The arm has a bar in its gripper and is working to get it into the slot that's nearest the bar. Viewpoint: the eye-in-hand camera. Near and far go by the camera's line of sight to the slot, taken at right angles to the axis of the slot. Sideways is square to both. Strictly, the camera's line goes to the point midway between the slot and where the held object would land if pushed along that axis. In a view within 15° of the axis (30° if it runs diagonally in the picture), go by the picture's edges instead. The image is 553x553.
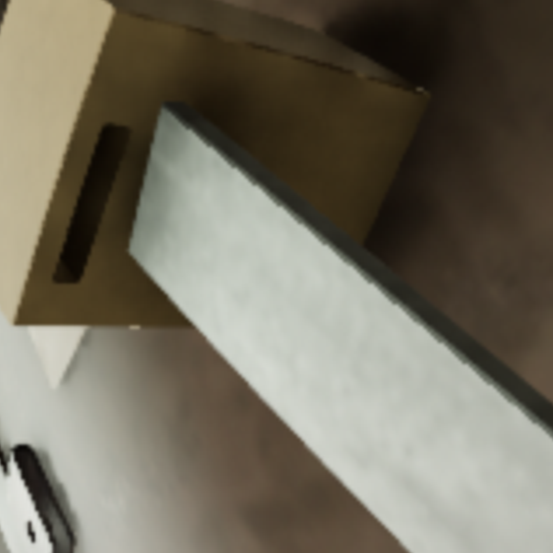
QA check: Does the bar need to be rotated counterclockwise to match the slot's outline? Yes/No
No

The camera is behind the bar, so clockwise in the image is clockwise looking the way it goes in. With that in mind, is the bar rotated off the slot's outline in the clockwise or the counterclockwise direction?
It's rotated off in the counterclockwise direction.

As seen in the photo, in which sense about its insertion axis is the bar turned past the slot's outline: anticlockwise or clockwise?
anticlockwise

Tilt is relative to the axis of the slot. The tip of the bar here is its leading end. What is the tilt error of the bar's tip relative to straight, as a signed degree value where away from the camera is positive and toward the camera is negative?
-3.7°

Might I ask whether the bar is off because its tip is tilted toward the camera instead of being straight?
Yes

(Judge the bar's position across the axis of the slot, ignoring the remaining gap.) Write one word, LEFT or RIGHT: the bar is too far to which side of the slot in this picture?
RIGHT
